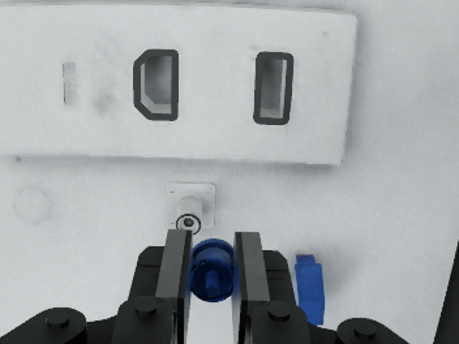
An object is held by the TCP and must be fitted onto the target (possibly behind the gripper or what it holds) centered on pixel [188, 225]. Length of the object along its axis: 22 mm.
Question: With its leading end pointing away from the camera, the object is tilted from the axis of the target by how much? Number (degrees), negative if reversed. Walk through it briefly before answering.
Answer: If it were straight, the object would be seen about 30° from end-on
It's seen about 22° from end-on
Its back end leans 30 - 22 = 8° nearer to the camera, so its leading end points further from the camera
Final answer: 8

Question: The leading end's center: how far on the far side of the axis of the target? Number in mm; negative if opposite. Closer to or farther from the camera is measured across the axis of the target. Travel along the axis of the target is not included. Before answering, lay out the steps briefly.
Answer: Leading end at (213, 260), target at (188, 225)
Gap along the axis ≈ 25.9 mm
Pushed straight on, it lands at (213, 220)
Its miss has a component of 6.2 px nearer to the camera
Scale that way ≈ 2.7 px/mm
Offset = 6.2 / 2.7 = 2.3 mm
Final answer: -2.3
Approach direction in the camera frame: [0.02, -0.48, 0.88]
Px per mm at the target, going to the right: 3.0
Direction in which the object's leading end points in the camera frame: [0.01, -0.35, 0.94]
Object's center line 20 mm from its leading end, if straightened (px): (212, 297)
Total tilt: 8°
